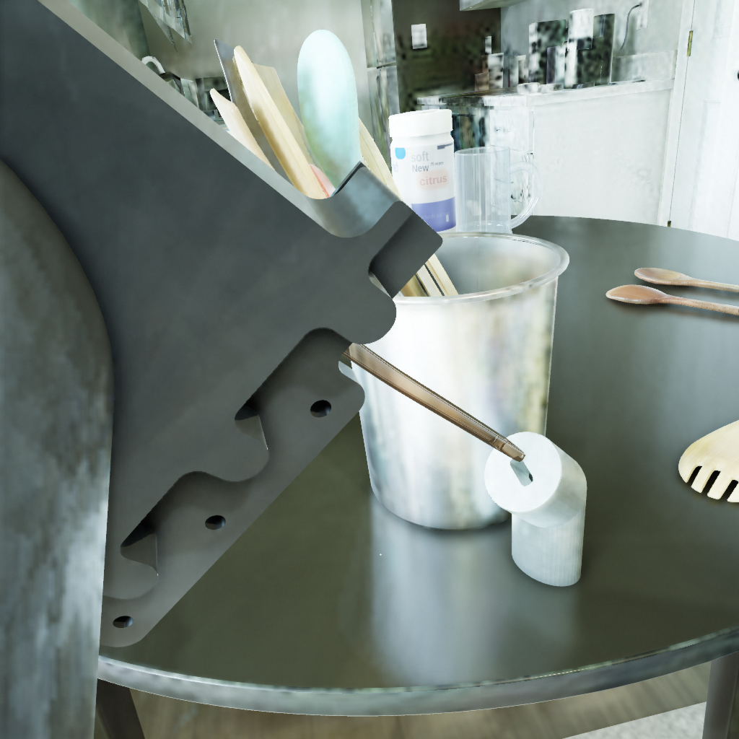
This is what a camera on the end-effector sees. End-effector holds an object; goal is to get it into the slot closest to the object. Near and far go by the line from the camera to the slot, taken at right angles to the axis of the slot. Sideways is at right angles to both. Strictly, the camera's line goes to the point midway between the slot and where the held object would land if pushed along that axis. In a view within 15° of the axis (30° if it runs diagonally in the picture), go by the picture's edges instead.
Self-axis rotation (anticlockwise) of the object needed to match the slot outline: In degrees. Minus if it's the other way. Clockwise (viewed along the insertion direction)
-17
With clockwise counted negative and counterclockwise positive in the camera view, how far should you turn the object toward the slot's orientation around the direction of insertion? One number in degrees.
-17°
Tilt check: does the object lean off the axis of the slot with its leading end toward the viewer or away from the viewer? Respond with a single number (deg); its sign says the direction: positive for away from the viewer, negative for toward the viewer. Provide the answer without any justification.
7
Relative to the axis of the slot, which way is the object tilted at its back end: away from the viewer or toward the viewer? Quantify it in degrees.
7 degrees toward
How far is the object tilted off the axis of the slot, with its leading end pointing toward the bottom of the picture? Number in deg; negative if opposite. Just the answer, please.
-1
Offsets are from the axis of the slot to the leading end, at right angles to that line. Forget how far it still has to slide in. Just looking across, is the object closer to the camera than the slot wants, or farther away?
farther away
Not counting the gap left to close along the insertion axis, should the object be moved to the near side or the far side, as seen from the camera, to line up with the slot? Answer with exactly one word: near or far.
near
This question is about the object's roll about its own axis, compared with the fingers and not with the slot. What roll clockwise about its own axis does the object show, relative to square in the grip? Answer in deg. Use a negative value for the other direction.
-10
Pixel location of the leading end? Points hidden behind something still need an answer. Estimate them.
[513, 450]
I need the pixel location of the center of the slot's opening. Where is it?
[521, 470]
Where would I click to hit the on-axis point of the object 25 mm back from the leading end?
[494, 438]
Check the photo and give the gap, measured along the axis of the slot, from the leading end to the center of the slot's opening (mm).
2
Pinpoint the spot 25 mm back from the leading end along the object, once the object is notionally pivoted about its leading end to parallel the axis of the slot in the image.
[490, 434]
